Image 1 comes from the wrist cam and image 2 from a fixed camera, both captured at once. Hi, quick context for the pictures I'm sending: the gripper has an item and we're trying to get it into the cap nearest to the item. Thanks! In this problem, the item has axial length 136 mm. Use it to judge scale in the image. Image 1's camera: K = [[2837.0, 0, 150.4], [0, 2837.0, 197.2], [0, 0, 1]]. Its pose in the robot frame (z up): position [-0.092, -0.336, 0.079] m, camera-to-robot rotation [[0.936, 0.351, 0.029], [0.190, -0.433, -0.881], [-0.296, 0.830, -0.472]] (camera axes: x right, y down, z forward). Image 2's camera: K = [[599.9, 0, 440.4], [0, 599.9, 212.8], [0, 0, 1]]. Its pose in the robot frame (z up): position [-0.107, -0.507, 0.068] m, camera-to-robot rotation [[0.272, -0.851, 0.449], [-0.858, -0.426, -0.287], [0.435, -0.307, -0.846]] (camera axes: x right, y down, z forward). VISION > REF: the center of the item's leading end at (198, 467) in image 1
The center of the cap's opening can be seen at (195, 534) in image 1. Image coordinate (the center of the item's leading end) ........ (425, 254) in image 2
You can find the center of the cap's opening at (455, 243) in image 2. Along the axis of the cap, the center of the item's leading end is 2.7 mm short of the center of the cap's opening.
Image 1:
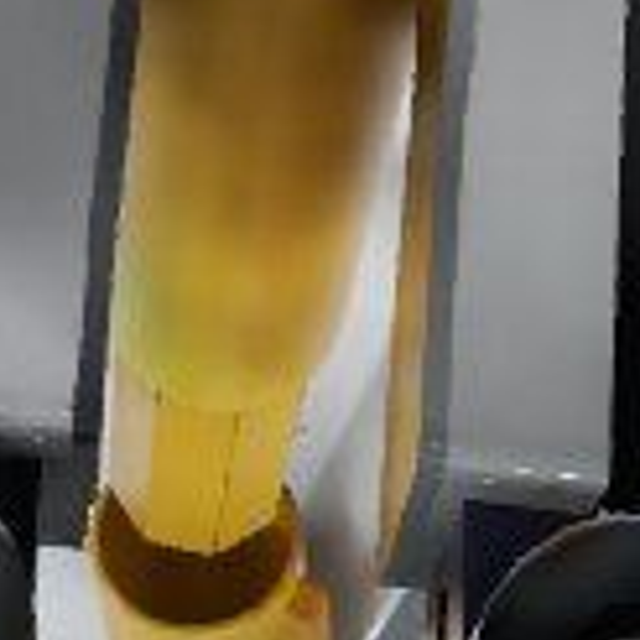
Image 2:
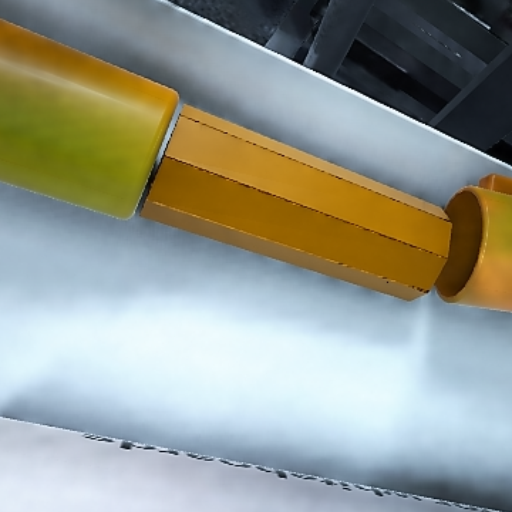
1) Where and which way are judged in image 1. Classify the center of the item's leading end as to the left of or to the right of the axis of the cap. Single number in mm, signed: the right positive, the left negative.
0.7
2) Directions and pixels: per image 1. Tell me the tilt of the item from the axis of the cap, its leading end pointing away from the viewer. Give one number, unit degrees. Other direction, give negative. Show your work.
If it were straight, the item would be seen about 25° from end-on
It's seen about 18° from end-on
Its back end leans 25 - 18 = 7° toward the viewer, so its leading end points away from the viewer
Final answer: 7
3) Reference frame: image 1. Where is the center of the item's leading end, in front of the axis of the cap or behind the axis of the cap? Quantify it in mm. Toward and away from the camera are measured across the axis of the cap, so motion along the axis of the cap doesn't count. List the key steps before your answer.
Image 1: leading end at (198, 467), cap at (195, 534)
Image 2: leading end at (425, 254), cap at (455, 243)
Let g be the gap along the axis, d the offset away from image 1's camera, and s the offset to the right in image 1
s ≈ 0.7 mm
In image 1 it looks 4.9 mm out along the axis: 0.4 g + 0.91 d = 4.9
In image 2 it looks 3.9 mm out along the axis: 0.91 g + 0.31 d + 0.28 s = 3.9
Solving: g = 2.6 mm, d = 4.2 mm
Final answer: Behind, 4.2 mm
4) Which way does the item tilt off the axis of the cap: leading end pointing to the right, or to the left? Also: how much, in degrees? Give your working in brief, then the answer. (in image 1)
Leading end at (198, 467)
50 mm back along its center line: (235, 212)
If it were straight, that would be at (171, 113)
The difference has a component of 55.2 px to the right
At about 16.8 px/mm, that's 55.2 / 16.8 = 3.3 mm
Its back end leans asin(3.3 / 50) = 4° that way, so its leading end points to the left
Final answer: Left, 4 deg
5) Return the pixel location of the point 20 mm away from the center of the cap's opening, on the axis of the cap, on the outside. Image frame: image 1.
(185, 416)
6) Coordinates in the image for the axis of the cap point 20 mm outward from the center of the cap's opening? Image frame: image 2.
(311, 214)
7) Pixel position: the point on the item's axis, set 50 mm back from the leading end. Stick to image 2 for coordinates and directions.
(17, 107)
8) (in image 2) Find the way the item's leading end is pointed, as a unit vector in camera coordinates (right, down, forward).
[0.84, 0.33, 0.43]
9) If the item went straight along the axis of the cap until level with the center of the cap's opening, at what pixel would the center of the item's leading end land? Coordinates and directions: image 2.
(442, 257)
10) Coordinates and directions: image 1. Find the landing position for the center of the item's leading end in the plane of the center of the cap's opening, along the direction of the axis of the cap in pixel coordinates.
(199, 482)
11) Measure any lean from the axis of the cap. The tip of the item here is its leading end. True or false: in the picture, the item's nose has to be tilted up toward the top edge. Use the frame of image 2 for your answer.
True
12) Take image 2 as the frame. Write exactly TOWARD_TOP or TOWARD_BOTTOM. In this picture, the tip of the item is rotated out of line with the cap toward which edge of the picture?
TOWARD_BOTTOM
